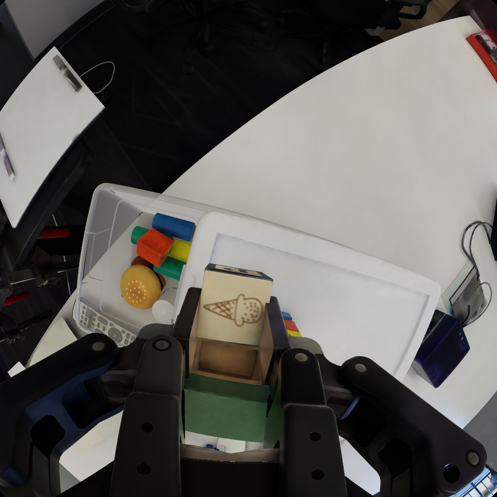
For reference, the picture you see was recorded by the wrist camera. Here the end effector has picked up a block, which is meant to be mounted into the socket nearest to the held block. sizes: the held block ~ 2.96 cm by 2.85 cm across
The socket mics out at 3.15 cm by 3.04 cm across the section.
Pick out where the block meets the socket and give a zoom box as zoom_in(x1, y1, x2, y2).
zoom_in(110, 230, 310, 430)
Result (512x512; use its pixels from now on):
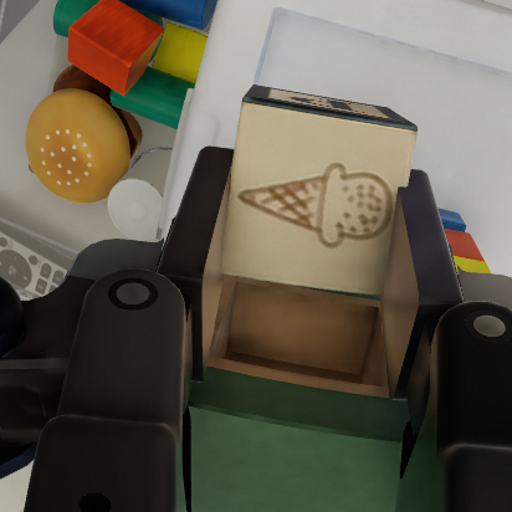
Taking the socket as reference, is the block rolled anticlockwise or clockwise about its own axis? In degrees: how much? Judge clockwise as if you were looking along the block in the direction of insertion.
Anticlockwise, 5°
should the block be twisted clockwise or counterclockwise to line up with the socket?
clockwise
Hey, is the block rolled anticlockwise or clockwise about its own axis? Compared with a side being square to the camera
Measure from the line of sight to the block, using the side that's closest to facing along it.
Anticlockwise
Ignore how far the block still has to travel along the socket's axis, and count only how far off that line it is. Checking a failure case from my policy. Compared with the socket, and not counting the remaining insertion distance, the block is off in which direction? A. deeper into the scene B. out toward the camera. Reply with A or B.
A
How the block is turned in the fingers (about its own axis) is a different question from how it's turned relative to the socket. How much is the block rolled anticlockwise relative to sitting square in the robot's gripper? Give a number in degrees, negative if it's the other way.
1
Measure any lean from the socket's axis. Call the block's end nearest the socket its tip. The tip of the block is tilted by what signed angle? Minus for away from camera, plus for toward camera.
+5°
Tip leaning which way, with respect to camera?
Toward the camera.
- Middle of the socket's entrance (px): (303, 330)
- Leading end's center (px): (299, 260)
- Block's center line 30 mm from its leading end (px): (326, 107)
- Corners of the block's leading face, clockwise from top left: (230, 225), (365, 246), (386, 298), (215, 274)
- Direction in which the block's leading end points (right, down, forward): [-0.18, 0.98, -0.01]
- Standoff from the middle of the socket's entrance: 13.2 mm
